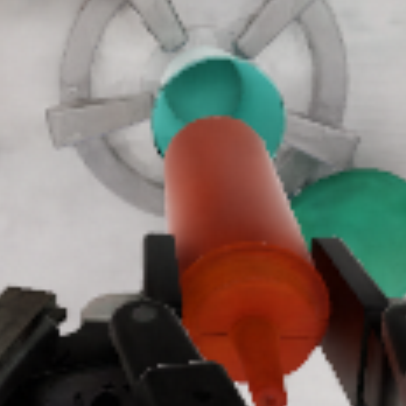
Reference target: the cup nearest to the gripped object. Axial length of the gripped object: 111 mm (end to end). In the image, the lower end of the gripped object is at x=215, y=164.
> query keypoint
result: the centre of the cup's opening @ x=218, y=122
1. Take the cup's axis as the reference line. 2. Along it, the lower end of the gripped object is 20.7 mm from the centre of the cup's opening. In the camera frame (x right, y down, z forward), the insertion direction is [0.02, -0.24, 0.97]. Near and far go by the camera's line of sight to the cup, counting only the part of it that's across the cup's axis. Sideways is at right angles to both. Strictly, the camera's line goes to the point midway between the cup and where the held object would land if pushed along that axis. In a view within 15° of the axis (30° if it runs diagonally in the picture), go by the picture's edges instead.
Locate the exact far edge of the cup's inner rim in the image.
x=240, y=180

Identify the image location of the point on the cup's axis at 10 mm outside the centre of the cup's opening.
x=221, y=129

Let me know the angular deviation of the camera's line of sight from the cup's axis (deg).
15°

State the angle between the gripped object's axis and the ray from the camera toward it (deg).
23°

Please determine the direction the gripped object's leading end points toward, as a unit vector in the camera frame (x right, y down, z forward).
[0.03, -0.34, 0.94]

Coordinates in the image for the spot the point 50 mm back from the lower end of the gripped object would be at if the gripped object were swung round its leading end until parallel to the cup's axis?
x=234, y=219

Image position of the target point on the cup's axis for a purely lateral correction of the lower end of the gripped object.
x=224, y=137

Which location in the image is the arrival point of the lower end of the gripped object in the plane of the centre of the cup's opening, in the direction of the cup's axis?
x=209, y=147

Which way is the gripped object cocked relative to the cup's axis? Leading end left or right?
right

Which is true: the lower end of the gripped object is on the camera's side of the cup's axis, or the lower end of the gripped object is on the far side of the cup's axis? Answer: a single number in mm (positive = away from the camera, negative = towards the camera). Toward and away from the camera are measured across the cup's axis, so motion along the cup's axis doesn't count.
7.5

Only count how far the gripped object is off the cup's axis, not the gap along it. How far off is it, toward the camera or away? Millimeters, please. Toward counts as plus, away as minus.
-7.5 mm

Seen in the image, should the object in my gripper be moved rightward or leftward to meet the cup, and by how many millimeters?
Rightward, 6.0 mm

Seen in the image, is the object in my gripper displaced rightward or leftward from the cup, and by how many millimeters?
Leftward, 6.0 mm

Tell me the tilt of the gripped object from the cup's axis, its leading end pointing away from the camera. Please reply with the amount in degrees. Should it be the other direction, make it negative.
-5
